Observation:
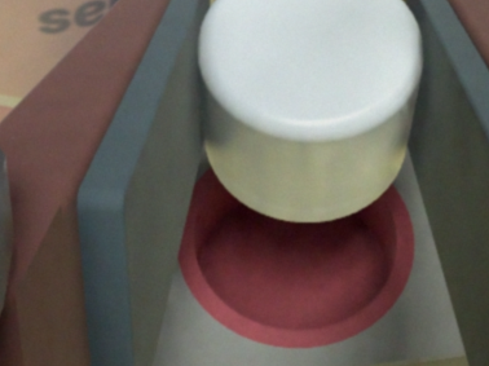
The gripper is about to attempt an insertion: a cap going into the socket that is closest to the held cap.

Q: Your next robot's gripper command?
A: Swing the cap's tail end 4.4° farther from the camera, pivoting on its leading end. Move the cap 1.7 mm closer to the camera. Then push it straight in.
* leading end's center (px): [305, 132]
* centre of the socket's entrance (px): [295, 233]
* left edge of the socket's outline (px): [194, 225]
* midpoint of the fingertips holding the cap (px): [306, 46]
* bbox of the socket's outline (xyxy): [193, 151, 396, 329]
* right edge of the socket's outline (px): [397, 242]
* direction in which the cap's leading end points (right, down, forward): [-0.01, 0.57, 0.82]
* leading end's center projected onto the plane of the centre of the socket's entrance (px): [298, 224]
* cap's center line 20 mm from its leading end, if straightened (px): [314, 26]
